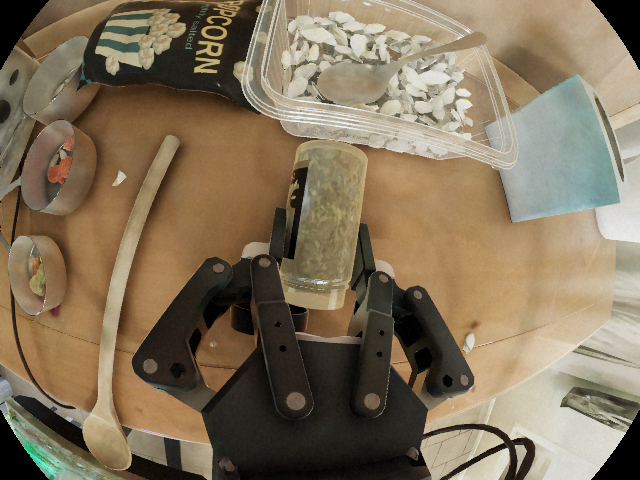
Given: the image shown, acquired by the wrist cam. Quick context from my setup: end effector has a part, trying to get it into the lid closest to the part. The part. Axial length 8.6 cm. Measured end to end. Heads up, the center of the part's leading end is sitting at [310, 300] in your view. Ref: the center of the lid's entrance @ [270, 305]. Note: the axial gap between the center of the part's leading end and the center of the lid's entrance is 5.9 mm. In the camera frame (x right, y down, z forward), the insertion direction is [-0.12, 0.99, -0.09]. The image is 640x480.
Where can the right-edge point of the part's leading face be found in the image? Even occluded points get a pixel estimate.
[342, 303]
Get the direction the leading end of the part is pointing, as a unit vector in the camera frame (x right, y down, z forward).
[-0.15, 0.99, -0.02]
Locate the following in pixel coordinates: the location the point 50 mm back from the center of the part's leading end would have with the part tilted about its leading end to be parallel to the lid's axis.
[320, 213]
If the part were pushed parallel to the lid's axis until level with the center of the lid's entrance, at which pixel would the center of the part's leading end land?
[309, 310]
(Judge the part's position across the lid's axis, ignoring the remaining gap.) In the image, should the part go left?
Yes
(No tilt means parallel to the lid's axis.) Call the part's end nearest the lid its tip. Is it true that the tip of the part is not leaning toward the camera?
Yes
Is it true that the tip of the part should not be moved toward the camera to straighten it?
No
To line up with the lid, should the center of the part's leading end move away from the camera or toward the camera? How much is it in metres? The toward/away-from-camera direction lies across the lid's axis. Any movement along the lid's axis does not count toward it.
Can't tell exactly from this view: probably between 0.0040 m toward and 0.0090 m away. I'd look again from closer, or from another side.
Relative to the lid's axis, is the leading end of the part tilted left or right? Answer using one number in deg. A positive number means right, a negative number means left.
-1.4
